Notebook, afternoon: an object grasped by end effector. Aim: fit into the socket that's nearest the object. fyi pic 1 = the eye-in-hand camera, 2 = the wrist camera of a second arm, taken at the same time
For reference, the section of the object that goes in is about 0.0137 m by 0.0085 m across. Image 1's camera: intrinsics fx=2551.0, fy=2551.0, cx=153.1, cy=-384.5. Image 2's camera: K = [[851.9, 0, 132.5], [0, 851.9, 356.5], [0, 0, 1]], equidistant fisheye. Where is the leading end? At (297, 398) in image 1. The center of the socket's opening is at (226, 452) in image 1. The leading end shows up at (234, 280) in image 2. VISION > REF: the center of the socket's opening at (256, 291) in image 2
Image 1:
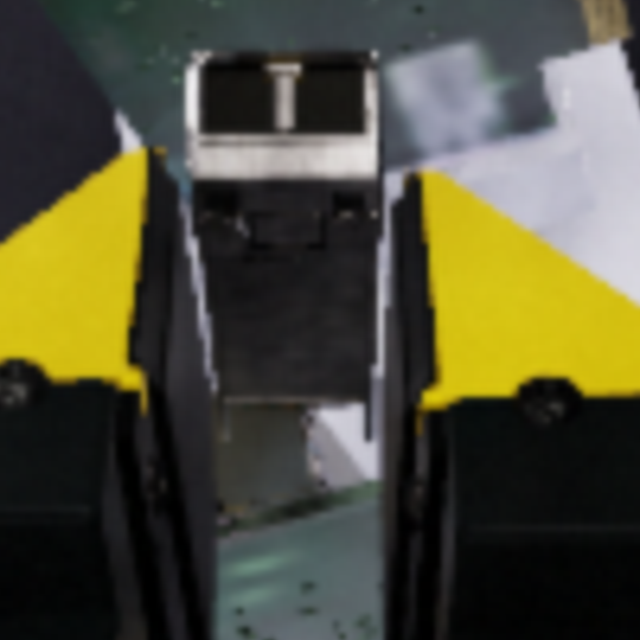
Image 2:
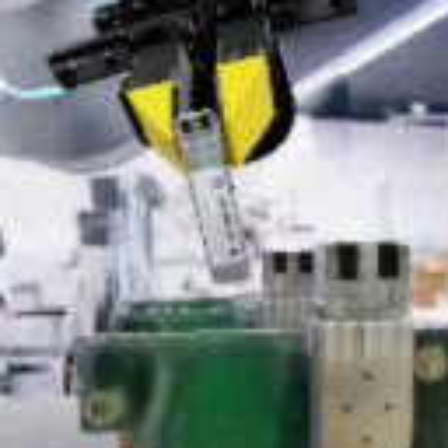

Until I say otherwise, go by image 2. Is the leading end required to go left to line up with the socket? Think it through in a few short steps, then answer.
Leading end at (234, 280), socket at (256, 291)
Gap along the axis ≈ 3.7 mm
Pushed straight in, it lands at (234, 292)
Its miss has a component of 22.5 px left
Scale that way ≈ 2.97 px/mm
Offset = 22.5 / 2.97 = 7.6 mm
Answer: No
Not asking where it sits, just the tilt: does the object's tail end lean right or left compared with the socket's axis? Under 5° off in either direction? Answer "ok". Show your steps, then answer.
Leading end at (234, 280)
50 mm back along its center line: (199, 135)
If it were straight, that would be at (229, 132)
The difference has a component of 29.3 px left
At about 3.0 px/mm, that's 29.3 / 3.0 = 9.8 mm
Its tail end leans asin(9.8 / 50) = 11° that way, so its leading end points right
Answer: Left
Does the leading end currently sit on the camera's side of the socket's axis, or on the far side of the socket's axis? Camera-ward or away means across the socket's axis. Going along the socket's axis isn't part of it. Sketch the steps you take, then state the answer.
Image 2: leading end at (234, 280), socket at (256, 291)
Image 1: leading end at (297, 398), socket at (226, 452)
Let g be the gap along the axis, d the offset away from image 2's camera, and s the offset to the right in image 2
s ≈ -7.6 mm
In image 2 it looks 3.6 mm out along the axis: 1.0 g + 0.03 d = 3.6
In image 1 it looks -0.9 mm out along the axis: 0.33 g - 0.77 d + 0.54 s = -0.9
Solving: g = 3.7 mm, d = -2.6 mm
Answer: Camera's side
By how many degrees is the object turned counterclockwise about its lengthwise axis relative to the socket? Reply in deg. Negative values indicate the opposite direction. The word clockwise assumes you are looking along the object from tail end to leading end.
-12
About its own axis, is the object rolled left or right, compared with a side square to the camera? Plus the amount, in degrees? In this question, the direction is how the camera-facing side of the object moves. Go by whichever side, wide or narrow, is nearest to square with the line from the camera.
Can't tell exactly from this view: probably between 24° left and 16° right. I'd look again from closer, or from another side.
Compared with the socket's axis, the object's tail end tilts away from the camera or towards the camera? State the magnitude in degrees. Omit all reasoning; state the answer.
Towards, 4°
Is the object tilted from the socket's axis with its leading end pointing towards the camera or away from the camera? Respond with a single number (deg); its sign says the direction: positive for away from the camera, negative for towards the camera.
4
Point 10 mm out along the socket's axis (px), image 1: (200, 423)
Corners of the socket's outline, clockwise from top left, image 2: (234, 291), (275, 290), (279, 291), (237, 292)
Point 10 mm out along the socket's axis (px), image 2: (256, 261)
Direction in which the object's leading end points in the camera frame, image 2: [0.23, 0.96, 0.14]
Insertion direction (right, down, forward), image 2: [0.03, 0.99, 0.10]
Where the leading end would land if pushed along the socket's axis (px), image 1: (305, 409)
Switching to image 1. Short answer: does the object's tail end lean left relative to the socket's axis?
No
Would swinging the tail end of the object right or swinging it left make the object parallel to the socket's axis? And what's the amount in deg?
Left, 11°
